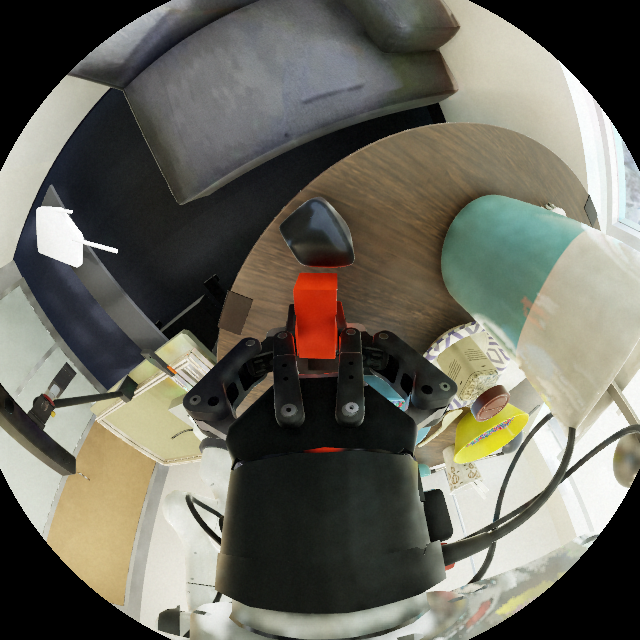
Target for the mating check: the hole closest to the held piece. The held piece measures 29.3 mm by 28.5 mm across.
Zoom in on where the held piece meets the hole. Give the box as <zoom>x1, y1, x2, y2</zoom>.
<zoom>250, 280, 390, 420</zoom>
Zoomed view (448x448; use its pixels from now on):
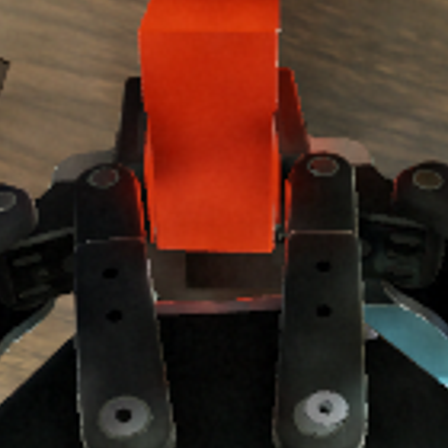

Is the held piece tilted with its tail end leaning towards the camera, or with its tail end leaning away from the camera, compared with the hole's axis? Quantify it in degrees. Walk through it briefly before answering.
If it were straight, the held piece would be seen about 50° from end-on
It's seen about 50° from end-on
Its tail end leans 50 - 50 = 0°
So: 0°

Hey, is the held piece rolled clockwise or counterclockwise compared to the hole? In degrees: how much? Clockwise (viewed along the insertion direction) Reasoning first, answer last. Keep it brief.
Across its leading end, its midline runs from (163, 212) to (274, 216)
Matched to the hole, that would run from (163, 216) to (274, 212)
So it's rolled about 7° clockwise
So: clockwise, 7°

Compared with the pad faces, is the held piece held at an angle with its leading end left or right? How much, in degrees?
0°

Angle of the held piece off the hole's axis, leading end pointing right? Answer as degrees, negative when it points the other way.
3

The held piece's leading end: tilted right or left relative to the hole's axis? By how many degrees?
right, 3°

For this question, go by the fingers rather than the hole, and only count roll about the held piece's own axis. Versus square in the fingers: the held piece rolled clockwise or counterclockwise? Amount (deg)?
clockwise, 7°
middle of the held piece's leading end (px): (218, 214)
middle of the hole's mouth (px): (241, 248)
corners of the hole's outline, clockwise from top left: (185, 211), (290, 211), (303, 288), (186, 289)
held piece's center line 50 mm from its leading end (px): (214, 39)
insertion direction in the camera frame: [-0.04, 0.83, 0.55]
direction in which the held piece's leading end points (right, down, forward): [0.02, 0.84, 0.55]
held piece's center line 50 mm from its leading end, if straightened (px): (226, 40)
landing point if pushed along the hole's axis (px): (217, 245)
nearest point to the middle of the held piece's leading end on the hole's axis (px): (243, 217)
